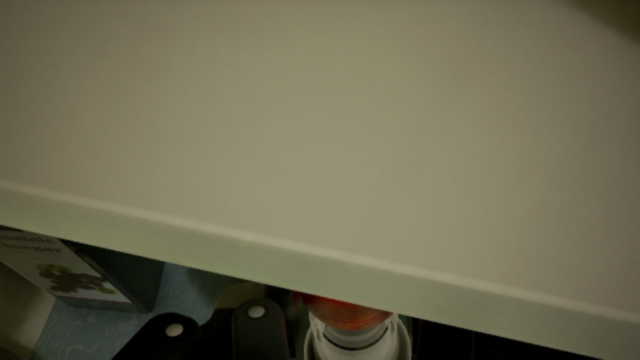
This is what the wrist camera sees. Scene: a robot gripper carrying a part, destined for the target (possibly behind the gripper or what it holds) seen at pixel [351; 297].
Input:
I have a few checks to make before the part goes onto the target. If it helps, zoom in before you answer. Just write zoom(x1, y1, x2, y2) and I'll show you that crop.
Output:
zoom(290, 130, 520, 360)
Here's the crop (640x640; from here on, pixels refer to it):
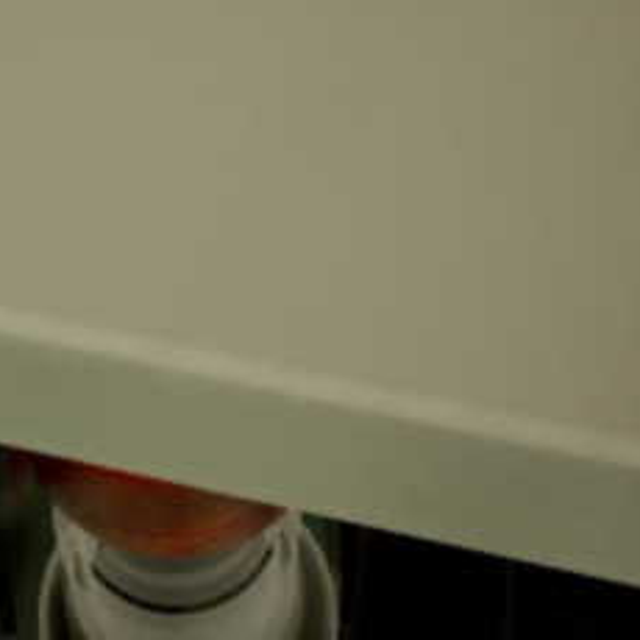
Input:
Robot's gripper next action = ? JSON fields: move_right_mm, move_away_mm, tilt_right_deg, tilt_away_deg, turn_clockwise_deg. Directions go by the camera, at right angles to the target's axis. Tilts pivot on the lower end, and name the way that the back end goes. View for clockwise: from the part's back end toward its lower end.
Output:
{"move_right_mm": -0.8, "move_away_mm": 4.1, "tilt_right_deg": -1, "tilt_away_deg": -1, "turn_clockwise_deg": 0}
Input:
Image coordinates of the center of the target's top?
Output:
[171, 465]
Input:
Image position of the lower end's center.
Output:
[173, 407]
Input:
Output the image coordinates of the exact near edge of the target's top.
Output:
[182, 574]
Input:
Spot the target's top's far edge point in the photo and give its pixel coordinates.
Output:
[161, 362]
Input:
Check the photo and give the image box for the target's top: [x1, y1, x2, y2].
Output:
[63, 363, 280, 573]
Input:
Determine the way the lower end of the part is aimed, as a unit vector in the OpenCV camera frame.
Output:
[0.06, 0.48, 0.88]
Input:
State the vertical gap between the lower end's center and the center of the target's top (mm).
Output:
32.7
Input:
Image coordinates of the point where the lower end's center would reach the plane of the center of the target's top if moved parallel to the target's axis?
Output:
[181, 498]
